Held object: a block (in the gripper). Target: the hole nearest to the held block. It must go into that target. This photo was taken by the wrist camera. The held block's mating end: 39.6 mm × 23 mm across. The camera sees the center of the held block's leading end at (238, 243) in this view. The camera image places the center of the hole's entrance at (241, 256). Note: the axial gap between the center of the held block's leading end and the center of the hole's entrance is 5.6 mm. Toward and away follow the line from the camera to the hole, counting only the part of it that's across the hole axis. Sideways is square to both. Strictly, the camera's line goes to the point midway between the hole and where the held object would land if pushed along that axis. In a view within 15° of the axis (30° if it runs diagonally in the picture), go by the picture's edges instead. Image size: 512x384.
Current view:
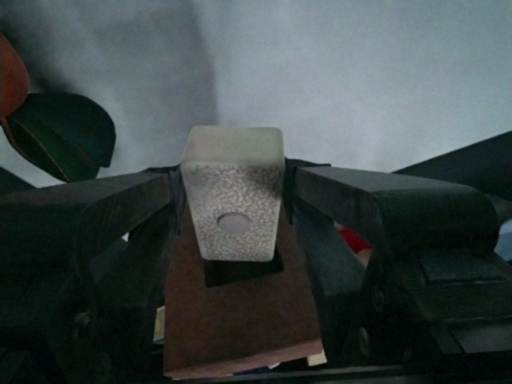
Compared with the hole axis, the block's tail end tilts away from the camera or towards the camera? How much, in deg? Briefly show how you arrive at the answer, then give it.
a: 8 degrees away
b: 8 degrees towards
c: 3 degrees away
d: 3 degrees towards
If it were straight, the block would be seen about 29° from end-on
It's seen about 32° from end-on
Its tail end leans 32 - 29 = 3° away from the camera, so its leading end points towards the camera
=> c
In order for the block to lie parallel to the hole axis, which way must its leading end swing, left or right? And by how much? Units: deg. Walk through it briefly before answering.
Leading end at (238, 243)
50 mm back along its center line: (233, 182)
If it were straight, that would be at (218, 190)
The difference has a component of 16.8 px right
At about 2.3 px/mm, that's 16.8 / 2.3 = 7.3 mm
Its tail end leans asin(7.3 / 50) = 8° that way, so its leading end points left
=> Right, 8 degrees
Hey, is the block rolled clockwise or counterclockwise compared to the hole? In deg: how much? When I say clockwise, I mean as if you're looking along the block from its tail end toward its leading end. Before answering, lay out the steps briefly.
Across its leading end, its midline runs from (206, 242) to (270, 244)
Matched to the hole, that would run from (206, 248) to (270, 238)
So it's rolled about 12° clockwise
=> Clockwise, 12 degrees
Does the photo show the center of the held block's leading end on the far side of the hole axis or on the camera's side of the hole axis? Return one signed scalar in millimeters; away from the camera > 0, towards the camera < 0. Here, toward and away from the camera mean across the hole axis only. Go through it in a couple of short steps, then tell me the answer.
Leading end at (238, 243), hole at (241, 256)
Gap along the axis ≈ 5.6 mm
Pushed straight in, it lands at (240, 247)
Its miss has a component of 8.6 px away from the camera
Scale that way ≈ 1.55 px/mm
Offset = 8.6 / 1.55 = 5.5 mm
=> 5.5
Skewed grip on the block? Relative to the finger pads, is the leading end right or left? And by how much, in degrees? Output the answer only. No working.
Right, 2 degrees
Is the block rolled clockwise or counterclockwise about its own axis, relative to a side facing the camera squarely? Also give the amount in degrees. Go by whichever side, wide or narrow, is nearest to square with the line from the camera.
Clockwise, 8 degrees
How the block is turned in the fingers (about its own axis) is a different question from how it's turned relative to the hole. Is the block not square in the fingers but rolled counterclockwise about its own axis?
No
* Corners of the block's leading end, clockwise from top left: (209, 225), (270, 227), (270, 262), (203, 260)
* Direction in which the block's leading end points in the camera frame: [0.00, 0.67, 0.74]
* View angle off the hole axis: 26 degrees
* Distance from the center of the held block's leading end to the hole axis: 5.6 mm
